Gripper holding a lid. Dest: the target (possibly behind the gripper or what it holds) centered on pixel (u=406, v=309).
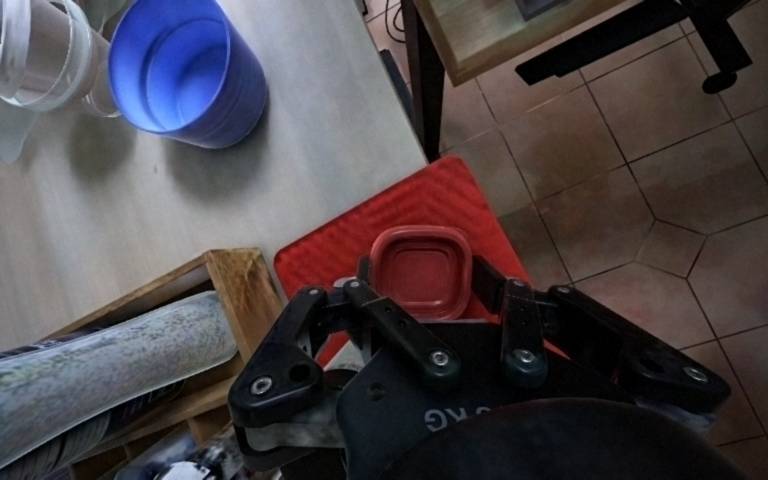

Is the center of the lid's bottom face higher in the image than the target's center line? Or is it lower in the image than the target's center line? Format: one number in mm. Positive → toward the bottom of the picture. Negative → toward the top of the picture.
-31.5
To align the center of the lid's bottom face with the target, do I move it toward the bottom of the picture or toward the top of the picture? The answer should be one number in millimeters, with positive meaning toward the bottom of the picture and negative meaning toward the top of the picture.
31.5
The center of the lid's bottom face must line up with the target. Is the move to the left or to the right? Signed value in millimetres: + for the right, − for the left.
-11.9
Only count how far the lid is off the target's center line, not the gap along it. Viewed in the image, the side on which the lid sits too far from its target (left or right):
Right
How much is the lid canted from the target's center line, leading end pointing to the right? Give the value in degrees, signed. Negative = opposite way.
-13
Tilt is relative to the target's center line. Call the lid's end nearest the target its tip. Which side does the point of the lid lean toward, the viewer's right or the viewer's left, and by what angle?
The viewer's left, 13°
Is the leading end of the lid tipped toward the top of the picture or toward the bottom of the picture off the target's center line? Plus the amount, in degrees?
Up, 9°
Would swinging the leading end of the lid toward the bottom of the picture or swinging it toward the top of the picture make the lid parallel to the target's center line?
Down
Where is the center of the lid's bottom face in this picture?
(420, 272)
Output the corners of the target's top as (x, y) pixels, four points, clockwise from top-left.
(266, 253), (458, 147), (584, 379), (357, 459)
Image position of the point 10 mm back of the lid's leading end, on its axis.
(423, 276)
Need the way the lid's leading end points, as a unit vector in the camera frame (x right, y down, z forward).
[-0.05, -0.15, 0.99]
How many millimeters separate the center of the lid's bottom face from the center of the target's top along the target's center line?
Unclear from this far: probably 14 to 35 mm. A closer look would settle it.
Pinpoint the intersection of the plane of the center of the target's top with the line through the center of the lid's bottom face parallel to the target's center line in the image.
(421, 269)
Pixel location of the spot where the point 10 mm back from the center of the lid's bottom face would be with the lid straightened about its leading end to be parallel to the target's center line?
(420, 274)
